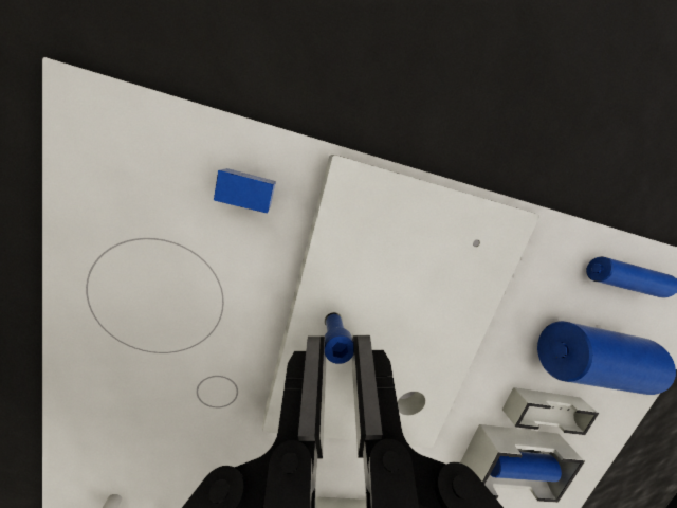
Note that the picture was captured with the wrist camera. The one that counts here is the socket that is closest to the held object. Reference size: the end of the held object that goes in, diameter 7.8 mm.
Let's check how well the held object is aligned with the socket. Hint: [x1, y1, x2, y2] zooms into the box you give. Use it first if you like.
[270, 280, 380, 390]
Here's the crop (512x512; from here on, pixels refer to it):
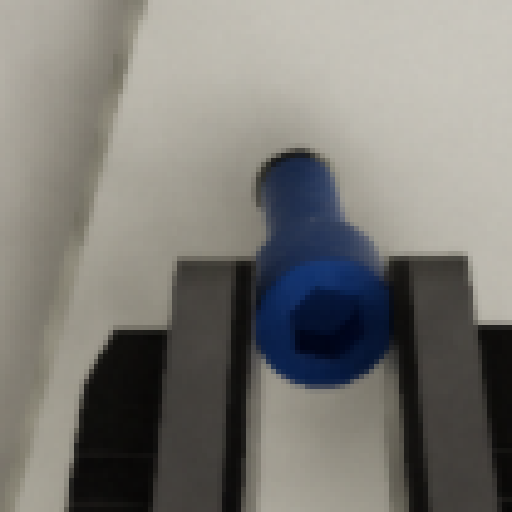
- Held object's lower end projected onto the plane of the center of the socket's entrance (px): [295, 175]
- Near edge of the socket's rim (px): [288, 152]
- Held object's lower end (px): [298, 189]
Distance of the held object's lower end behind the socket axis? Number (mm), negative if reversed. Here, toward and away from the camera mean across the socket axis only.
-1.5
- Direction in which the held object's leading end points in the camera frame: [-0.10, -0.21, 0.97]
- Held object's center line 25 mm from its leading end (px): [323, 314]
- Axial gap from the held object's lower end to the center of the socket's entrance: 2.8 mm
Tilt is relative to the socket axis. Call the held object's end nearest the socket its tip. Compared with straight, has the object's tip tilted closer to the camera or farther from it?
Farther from the camera.
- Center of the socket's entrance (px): [296, 188]
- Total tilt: 6°
